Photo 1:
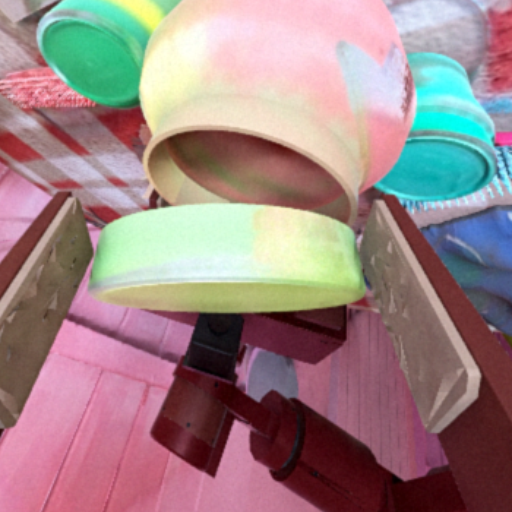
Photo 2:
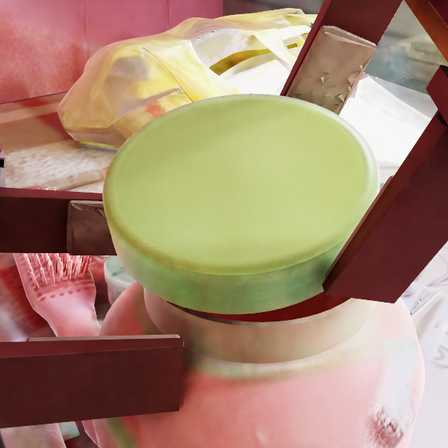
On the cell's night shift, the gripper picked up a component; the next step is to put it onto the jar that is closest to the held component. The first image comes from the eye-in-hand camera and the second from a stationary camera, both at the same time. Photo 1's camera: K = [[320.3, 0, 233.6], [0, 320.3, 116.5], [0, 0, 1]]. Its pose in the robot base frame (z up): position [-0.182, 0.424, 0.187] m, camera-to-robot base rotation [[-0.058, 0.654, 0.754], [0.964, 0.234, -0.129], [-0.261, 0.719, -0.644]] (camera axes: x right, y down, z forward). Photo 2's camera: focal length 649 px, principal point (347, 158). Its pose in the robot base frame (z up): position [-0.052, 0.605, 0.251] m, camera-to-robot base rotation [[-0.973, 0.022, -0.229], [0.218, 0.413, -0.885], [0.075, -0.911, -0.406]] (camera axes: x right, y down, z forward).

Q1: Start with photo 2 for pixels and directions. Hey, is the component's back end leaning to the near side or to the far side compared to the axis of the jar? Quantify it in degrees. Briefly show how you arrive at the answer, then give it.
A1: If it were straight, the component would be seen about 61° from end-on
It's seen about 46° from end-on
Its back end leans 61 - 46 = 15° to the near side, so its leading end points to the far side
Answer: near side, 15°
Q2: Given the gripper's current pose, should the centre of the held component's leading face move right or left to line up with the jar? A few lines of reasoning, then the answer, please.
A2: Leading end at (247, 206), jar at (264, 251)
Gap along the axis ≈ 16.9 mm
Pushed straight on, it lands at (246, 251)
Its miss has a component of 17.3 px left
Scale that way ≈ 3.01 px/mm
Offset = 17.3 / 3.01 = 5.7 mm
Answer: right
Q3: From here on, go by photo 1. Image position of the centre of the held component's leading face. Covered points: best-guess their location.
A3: (227, 247)
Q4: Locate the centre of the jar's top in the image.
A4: (243, 197)
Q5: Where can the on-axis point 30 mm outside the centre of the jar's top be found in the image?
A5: (219, 283)
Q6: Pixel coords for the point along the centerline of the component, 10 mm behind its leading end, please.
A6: (227, 279)
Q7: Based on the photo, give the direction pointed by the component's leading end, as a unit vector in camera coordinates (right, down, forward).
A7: [0.00, -0.81, 0.58]
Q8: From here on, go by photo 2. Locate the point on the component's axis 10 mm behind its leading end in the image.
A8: (245, 183)
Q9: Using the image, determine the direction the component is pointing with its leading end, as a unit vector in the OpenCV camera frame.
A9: [-0.04, 0.76, 0.65]
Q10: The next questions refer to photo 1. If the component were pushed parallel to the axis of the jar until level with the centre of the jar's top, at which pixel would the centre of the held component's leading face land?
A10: (240, 203)
